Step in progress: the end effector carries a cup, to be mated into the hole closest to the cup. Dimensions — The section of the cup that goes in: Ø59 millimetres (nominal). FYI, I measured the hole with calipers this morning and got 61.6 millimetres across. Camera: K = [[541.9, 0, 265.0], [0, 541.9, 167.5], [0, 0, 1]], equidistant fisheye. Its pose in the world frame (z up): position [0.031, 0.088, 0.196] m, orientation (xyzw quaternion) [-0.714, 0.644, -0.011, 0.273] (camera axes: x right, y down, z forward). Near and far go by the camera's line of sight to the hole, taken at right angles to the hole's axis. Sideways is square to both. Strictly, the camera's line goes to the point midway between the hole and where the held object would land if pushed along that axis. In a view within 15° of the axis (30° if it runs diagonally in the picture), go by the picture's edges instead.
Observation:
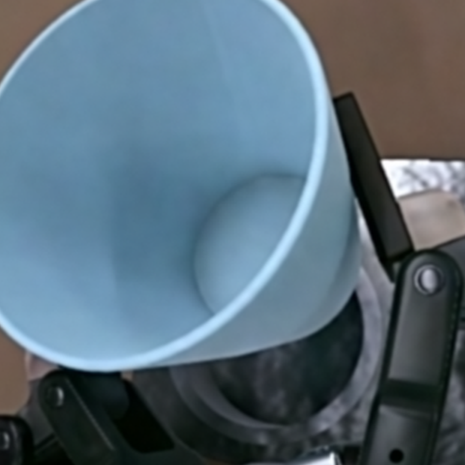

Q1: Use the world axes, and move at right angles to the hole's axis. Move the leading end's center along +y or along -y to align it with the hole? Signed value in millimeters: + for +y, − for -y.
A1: 2.5
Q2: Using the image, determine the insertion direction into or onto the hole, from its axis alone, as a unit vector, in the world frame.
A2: [0.00, 0.00, -1.00]
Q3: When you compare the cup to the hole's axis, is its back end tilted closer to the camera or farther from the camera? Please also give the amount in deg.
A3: 2 degrees closer
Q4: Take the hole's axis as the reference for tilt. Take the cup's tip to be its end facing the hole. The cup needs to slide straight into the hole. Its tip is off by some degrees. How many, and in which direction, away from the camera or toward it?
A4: 2 degrees, away from the camera.
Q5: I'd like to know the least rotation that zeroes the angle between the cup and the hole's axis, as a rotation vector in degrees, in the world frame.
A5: [-1, 3, 0]
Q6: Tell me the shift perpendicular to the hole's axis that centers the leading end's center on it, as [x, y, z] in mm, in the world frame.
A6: [-22.1, 2.5, 0.0]
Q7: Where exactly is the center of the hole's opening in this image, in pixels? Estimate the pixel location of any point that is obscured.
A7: [266, 331]
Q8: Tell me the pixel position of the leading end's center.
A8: [274, 255]
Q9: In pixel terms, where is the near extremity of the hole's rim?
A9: [349, 381]
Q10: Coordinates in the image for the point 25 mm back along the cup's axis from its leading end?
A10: [242, 235]
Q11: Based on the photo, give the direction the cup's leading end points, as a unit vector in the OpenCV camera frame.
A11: [0.34, 0.35, 0.87]
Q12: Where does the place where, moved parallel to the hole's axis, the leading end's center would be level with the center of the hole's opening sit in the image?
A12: [285, 264]
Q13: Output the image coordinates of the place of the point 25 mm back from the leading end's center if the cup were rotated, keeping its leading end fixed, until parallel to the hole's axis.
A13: [243, 230]
